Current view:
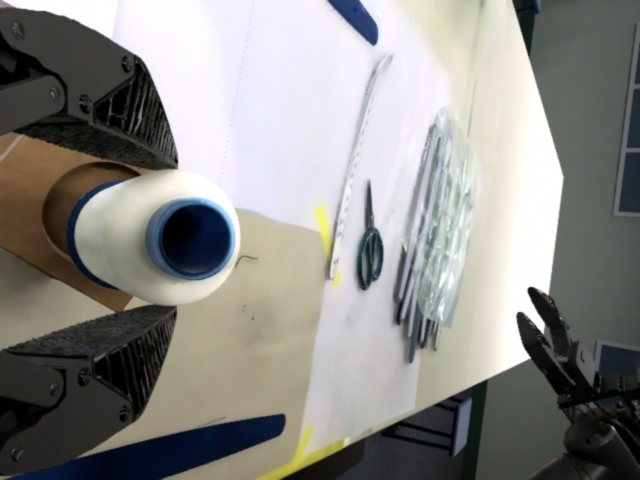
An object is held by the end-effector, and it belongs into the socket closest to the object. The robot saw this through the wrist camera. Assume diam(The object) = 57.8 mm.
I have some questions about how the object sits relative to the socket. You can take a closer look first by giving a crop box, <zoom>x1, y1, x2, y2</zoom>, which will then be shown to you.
<zoom>0, 100, 340, 440</zoom>
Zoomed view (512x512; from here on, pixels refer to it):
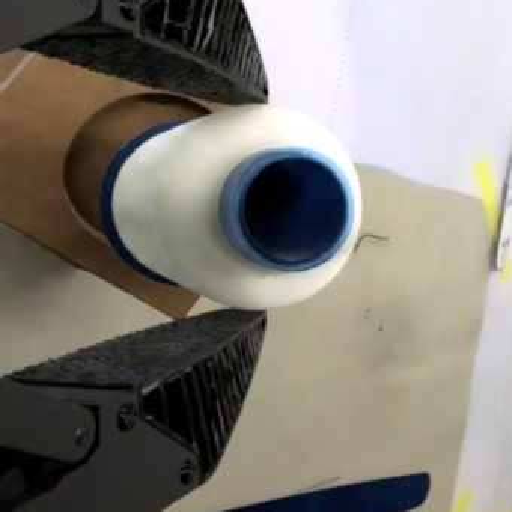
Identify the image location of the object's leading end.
(191, 203)
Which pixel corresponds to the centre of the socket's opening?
(158, 176)
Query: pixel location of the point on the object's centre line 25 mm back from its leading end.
(207, 204)
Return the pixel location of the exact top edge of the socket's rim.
(147, 92)
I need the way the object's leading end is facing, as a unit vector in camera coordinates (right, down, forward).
[-0.54, -0.01, 0.84]
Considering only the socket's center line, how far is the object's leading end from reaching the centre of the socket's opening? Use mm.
Can't tell exactly from nearly end-on: about 8 to 39 mm. A look from the side would help.
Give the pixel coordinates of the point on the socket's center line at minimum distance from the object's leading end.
(168, 190)
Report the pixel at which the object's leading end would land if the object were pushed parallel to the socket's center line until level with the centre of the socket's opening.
(179, 188)
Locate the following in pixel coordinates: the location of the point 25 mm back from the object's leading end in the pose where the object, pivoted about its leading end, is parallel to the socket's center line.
(205, 222)
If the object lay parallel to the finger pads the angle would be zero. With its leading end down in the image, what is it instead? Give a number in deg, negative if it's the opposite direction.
0
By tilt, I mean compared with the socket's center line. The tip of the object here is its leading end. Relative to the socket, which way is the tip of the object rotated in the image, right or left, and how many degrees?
Left, 3 degrees
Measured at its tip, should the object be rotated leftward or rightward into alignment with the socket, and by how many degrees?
Rightward, 3°
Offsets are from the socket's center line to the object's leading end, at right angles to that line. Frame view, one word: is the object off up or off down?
down
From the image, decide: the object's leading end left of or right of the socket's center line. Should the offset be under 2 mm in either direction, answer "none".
right
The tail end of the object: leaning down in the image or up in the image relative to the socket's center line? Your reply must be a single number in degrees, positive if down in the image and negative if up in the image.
-13
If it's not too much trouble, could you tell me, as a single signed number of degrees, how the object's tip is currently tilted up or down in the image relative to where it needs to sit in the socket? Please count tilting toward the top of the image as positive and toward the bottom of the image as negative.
-13°
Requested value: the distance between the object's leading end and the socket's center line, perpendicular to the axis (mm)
8.8 mm
